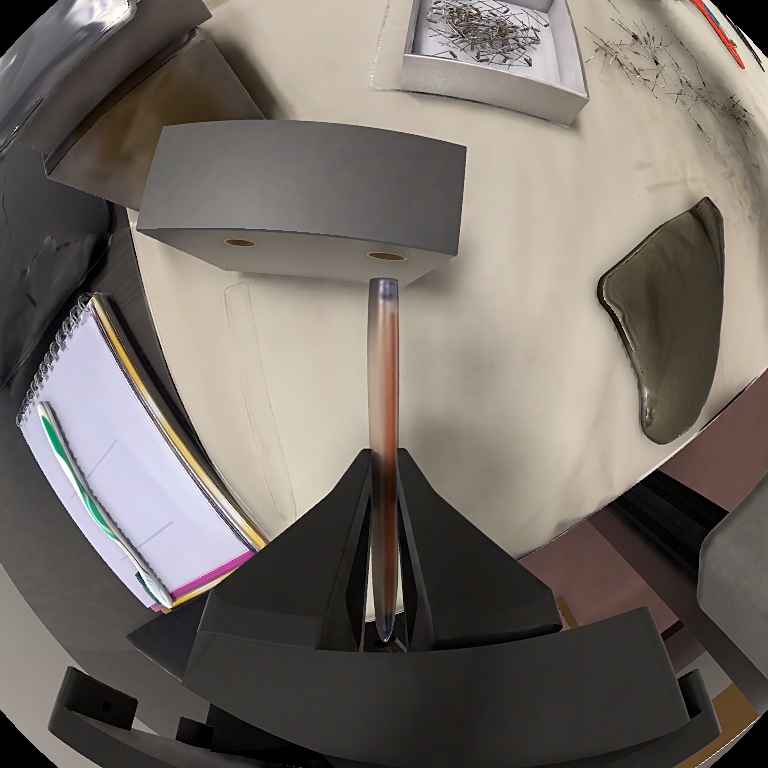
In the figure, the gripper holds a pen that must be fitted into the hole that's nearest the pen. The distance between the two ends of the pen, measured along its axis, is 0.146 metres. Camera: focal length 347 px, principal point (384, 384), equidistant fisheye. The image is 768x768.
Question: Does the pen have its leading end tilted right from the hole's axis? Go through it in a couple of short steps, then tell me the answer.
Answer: Leading end at (383, 279)
50 mm back along its center line: (384, 433)
If it were straight, that would be at (365, 429)
The difference has a component of 18.5 px right
At about 3.0 px/mm, that's 18.5 / 3.0 = 6.2 mm
Its back end leans asin(6.2 / 50) = 7° that way, so its leading end points left
=> No
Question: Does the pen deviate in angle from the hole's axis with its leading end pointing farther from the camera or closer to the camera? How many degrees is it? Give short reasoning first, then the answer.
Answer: If it were straight, the pen would be seen about 82° from end-on
It's seen about 78° from end-on
Its back end leans 82 - 78 = 4° closer to the camera, so its leading end points farther from the camera
=> Farther, 4°
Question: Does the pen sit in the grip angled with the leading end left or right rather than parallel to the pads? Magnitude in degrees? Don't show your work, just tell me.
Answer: Right, 1°
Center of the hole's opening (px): (386, 256)
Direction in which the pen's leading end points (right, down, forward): [0.00, -1.00, -0.09]
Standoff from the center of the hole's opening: 7.5 mm
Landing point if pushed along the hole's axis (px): (386, 257)
